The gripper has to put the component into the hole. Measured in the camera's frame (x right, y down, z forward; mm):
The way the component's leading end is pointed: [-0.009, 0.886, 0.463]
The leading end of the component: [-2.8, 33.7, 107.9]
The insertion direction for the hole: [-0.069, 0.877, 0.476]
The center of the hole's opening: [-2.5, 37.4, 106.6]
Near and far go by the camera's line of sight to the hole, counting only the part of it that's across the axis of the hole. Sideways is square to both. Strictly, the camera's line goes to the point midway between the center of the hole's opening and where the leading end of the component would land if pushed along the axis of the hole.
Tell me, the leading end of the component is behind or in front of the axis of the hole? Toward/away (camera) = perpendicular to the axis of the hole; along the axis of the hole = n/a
Behind

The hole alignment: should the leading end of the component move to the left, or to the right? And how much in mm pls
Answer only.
1 mm right

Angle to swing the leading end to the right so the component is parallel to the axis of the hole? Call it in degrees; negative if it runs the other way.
-3.5

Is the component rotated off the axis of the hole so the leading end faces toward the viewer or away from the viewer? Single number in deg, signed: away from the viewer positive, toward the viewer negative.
-0.8
